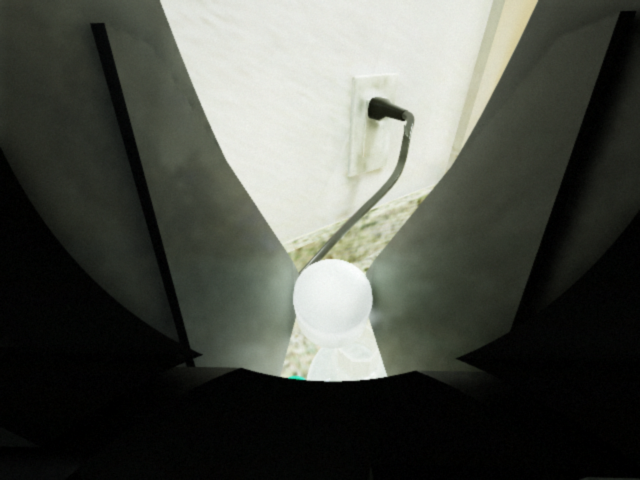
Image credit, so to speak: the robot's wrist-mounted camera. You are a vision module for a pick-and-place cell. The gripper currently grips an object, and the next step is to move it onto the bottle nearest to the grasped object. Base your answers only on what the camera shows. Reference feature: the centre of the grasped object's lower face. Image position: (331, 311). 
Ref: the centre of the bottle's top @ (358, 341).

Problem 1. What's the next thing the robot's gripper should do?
Tilt the object's back end 2 degrees to the left and 18 degrees further from the camera, pivoting on its leading end. Move the object 13 mm to the right and 12 mm further from the camera. Then push it straight on.

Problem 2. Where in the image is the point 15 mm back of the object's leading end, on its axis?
(332, 296)

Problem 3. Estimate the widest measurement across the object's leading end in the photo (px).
71 px

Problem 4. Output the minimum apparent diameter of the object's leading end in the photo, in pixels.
69 px

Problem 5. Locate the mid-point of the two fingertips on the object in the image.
(329, 283)

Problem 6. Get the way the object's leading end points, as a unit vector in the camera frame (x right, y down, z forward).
[0.02, 0.59, 0.81]

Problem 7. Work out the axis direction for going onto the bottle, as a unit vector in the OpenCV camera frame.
[0.02, 0.81, 0.59]

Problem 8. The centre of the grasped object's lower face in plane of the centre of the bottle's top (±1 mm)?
no

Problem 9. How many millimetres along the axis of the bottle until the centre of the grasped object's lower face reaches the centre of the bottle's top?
37 mm

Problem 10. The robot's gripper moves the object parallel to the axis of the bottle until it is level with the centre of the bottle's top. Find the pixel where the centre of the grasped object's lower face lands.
(331, 360)
